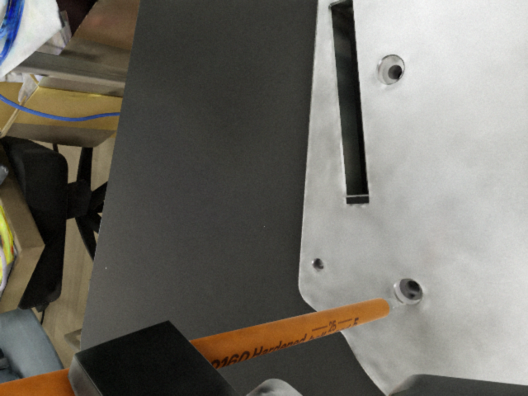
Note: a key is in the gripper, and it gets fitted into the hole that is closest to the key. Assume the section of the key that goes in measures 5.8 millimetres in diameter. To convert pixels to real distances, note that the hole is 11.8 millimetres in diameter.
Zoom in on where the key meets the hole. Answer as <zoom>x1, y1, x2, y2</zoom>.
<zoom>360, 250, 460, 350</zoom>
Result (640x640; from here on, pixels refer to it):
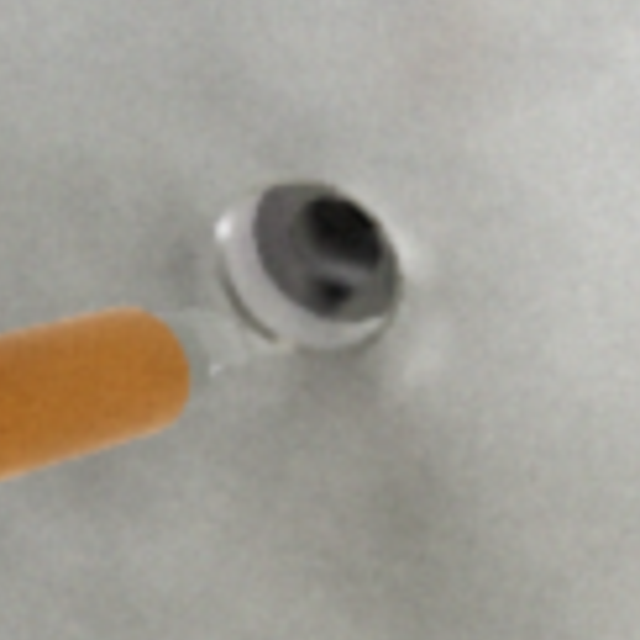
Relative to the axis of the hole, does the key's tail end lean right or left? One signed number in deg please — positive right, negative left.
-8
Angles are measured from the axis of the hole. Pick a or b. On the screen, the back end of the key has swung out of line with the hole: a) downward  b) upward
b
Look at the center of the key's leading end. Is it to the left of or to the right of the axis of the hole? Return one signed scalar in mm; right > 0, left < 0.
0.1
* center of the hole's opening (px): (306, 267)
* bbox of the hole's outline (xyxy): [223, 184, 393, 350]
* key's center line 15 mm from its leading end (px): (104, 377)
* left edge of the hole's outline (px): (223, 250)
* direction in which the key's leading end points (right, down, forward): [0.69, 0.07, 0.72]
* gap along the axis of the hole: 19.1 mm
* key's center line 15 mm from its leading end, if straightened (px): (132, 423)
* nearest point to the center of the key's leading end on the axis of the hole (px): (216, 349)
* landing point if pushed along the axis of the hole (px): (307, 265)
